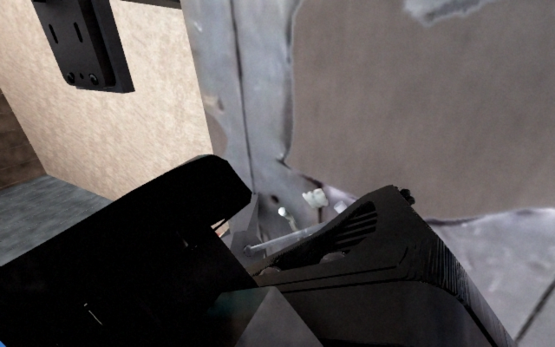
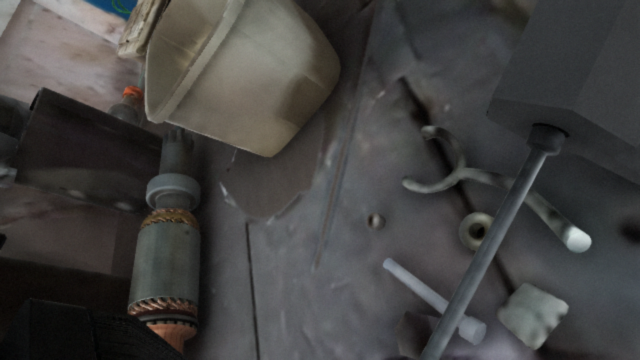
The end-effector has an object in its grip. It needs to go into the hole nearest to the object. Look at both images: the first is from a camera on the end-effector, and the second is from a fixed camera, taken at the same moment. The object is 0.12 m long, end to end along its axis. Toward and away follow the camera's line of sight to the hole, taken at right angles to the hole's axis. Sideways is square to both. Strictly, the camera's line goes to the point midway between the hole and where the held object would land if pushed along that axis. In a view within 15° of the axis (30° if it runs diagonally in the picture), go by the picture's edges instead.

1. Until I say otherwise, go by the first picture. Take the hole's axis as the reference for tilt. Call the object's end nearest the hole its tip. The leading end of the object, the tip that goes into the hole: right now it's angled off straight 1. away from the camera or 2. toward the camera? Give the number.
1
